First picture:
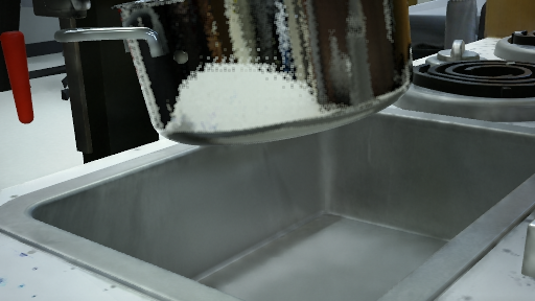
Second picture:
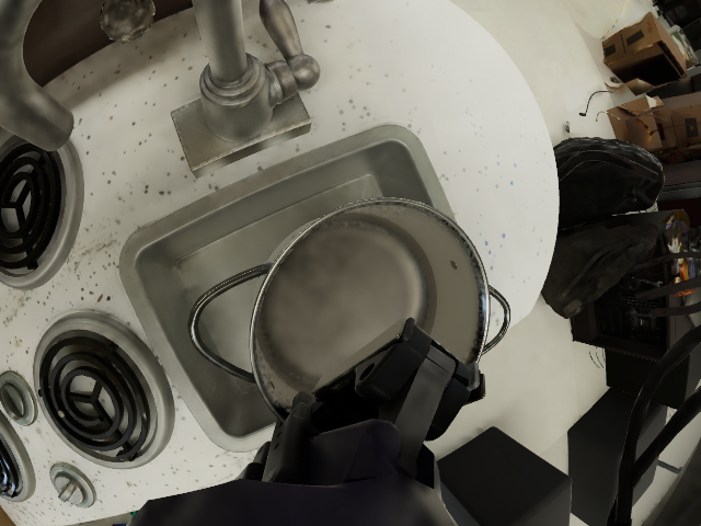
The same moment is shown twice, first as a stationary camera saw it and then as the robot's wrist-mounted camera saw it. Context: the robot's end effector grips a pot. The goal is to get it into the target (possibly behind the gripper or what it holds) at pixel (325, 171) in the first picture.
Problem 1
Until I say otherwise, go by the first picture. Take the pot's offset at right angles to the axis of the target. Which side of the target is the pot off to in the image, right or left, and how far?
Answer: Left, 18.6 mm
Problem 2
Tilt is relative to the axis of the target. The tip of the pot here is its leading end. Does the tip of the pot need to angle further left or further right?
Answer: Further left
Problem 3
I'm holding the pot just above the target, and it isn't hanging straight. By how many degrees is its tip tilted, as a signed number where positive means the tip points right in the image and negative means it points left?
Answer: 9°
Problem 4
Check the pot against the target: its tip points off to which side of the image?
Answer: Right
